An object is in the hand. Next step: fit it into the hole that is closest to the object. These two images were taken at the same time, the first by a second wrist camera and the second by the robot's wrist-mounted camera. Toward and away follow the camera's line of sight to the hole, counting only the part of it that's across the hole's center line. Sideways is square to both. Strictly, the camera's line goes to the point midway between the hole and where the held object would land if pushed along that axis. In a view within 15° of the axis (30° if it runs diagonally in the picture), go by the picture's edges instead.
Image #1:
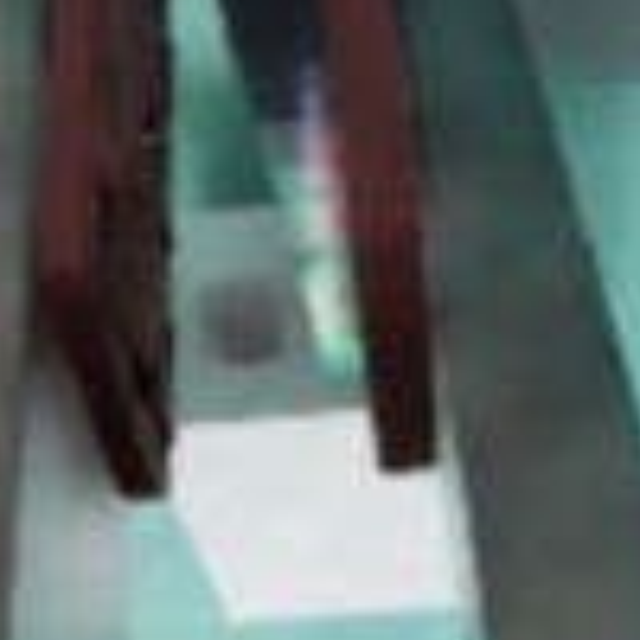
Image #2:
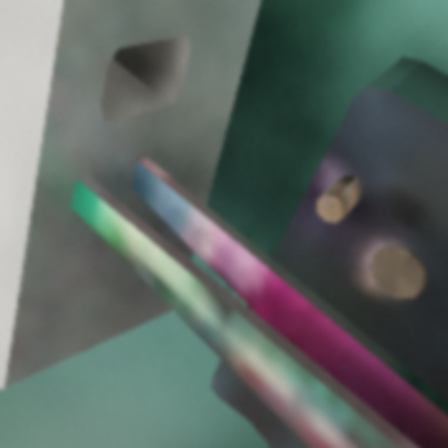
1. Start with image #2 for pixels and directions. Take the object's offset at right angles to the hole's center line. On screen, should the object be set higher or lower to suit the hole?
higher

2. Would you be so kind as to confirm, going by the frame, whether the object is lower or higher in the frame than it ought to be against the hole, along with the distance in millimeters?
Lower, 9.3 mm

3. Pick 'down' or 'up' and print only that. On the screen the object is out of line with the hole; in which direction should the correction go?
up
